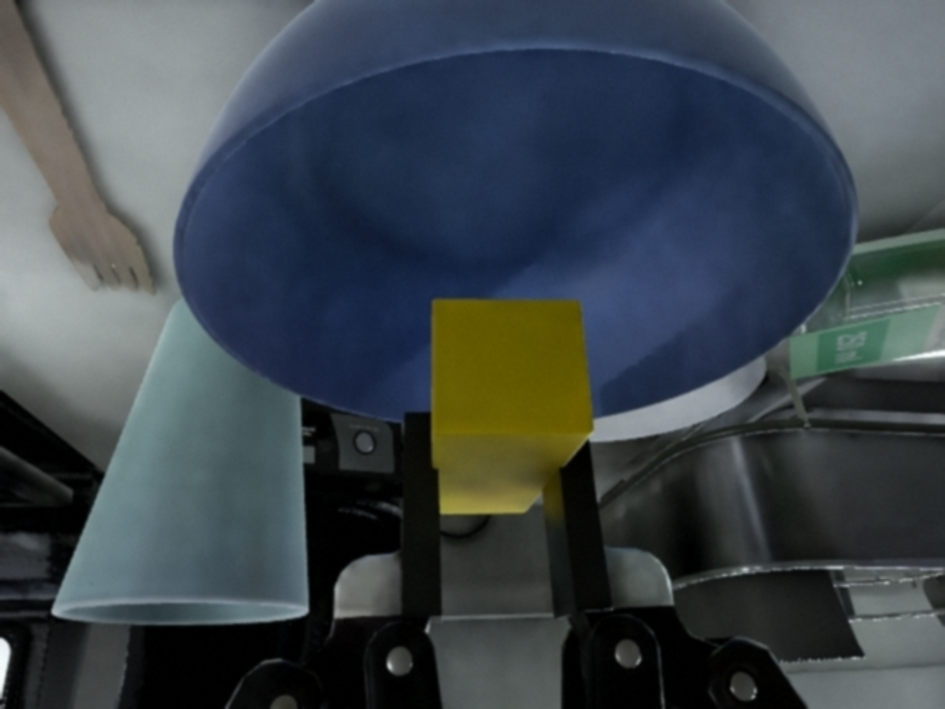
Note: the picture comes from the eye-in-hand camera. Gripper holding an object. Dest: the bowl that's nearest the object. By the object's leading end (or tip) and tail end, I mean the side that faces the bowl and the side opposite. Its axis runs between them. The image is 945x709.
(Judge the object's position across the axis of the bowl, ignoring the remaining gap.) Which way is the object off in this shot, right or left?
It's off to the left.
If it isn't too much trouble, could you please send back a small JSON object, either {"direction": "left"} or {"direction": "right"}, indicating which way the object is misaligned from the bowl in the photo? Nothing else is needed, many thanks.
{"direction": "left"}
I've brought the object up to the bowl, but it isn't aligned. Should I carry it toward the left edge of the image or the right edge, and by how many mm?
The right edge, 6.1 mm
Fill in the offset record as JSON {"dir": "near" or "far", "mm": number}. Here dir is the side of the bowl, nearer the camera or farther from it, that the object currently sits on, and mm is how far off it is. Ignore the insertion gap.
{"dir": "near", "mm": 16.6}
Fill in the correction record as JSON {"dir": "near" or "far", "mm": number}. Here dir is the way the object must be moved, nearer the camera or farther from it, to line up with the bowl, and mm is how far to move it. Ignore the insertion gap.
{"dir": "far", "mm": 16.6}
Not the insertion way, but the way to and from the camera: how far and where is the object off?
16.6 mm too close to the camera
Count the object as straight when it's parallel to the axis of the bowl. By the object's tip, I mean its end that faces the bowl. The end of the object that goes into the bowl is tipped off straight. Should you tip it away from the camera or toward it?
away
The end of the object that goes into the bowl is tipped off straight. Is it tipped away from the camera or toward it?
toward
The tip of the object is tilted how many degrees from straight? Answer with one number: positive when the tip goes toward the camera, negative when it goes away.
+4°
